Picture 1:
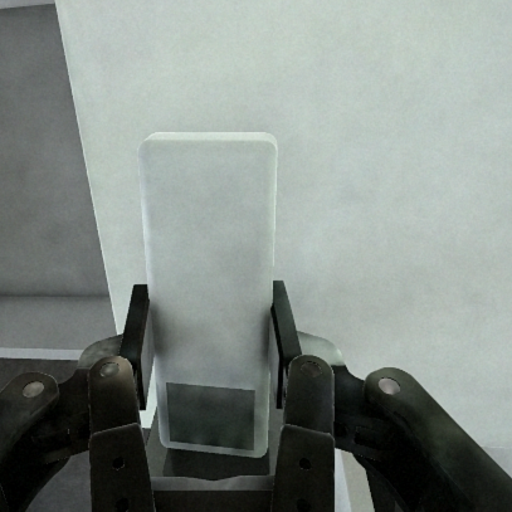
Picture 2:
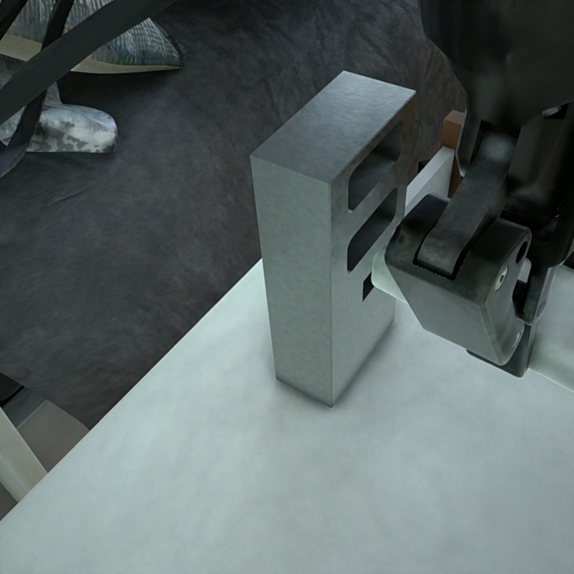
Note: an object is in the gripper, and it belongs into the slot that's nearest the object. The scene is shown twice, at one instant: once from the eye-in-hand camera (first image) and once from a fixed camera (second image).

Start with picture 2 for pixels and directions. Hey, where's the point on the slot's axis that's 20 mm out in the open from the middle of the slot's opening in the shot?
(417, 246)
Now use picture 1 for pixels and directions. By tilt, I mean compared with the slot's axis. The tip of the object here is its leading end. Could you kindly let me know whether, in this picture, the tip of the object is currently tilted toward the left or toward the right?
The tip is tilted toward the left.
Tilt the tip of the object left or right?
Right
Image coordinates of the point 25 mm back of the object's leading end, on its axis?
(213, 388)
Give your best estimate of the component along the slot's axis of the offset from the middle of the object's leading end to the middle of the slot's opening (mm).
10.9
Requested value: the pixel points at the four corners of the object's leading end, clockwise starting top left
(170, 417), (265, 426), (264, 461), (161, 449)
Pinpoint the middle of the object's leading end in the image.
(214, 437)
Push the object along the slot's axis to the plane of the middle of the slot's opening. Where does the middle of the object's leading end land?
(217, 457)
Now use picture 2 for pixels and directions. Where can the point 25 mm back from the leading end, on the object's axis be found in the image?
(451, 268)
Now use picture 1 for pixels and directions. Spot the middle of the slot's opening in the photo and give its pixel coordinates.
(216, 461)
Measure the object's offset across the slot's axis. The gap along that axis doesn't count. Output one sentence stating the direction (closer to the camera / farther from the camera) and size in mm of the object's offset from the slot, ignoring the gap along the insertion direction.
The object is 1.7 mm farther from the camera.
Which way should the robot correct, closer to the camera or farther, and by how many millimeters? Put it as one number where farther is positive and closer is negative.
-1.7 mm
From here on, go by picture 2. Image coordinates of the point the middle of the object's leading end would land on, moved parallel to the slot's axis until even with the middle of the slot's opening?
(372, 232)
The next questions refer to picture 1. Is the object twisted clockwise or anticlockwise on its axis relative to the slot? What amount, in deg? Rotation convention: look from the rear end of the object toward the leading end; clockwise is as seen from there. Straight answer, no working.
1 degree clockwise
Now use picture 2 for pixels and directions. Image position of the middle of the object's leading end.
(396, 241)
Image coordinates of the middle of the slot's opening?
(373, 229)
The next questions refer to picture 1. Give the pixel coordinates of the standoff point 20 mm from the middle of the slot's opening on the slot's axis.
(211, 424)
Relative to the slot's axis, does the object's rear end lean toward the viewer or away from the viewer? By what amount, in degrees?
1 degree away
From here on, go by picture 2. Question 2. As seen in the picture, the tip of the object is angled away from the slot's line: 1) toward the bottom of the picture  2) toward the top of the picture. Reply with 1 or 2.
2
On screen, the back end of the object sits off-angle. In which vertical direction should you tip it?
Up
